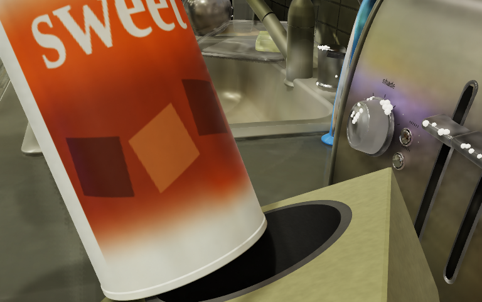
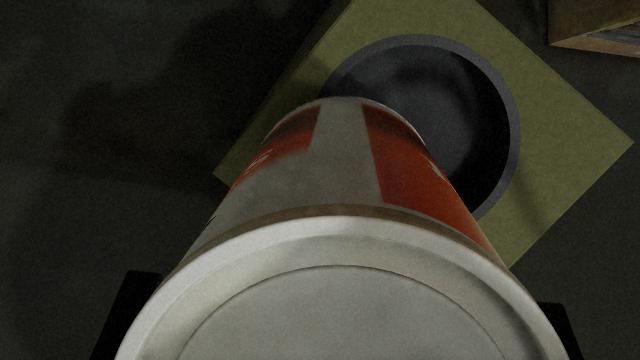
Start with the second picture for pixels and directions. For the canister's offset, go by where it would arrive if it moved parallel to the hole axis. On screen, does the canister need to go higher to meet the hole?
Yes

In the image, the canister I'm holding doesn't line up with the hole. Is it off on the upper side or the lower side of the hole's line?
lower

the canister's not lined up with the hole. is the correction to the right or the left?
to the right

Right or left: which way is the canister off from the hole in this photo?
It's off to the left.

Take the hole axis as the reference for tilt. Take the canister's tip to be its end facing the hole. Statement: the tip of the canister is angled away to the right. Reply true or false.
false

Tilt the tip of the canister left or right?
Right
